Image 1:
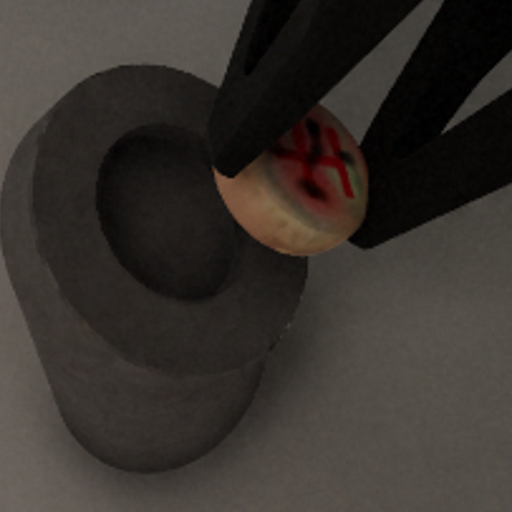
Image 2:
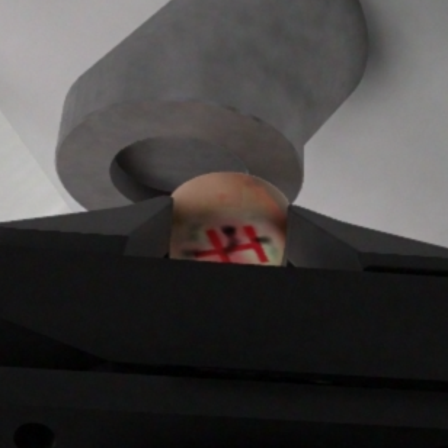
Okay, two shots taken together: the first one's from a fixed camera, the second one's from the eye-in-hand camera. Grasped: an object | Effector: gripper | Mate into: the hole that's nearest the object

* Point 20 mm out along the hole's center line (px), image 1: (239, 169)
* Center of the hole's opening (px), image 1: (177, 208)
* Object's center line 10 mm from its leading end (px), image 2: (227, 247)
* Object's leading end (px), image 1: (274, 184)

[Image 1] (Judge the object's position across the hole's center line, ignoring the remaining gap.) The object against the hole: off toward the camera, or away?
away

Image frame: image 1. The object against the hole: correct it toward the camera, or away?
toward the camera
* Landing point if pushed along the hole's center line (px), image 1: (237, 205)
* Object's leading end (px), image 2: (229, 210)
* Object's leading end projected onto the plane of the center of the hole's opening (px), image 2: (231, 165)

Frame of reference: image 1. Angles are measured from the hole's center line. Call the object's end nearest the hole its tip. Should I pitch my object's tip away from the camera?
Yes.

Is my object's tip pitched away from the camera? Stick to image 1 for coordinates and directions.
No.

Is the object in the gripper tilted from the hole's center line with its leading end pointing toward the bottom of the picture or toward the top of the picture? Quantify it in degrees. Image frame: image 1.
5 degrees down
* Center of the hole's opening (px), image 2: (179, 178)

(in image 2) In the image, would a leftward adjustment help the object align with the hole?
Yes

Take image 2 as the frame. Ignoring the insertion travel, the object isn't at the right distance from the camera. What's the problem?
It's too close to the camera.

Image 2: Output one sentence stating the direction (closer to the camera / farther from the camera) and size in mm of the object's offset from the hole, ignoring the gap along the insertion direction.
The object is 6.2 mm closer to the camera.
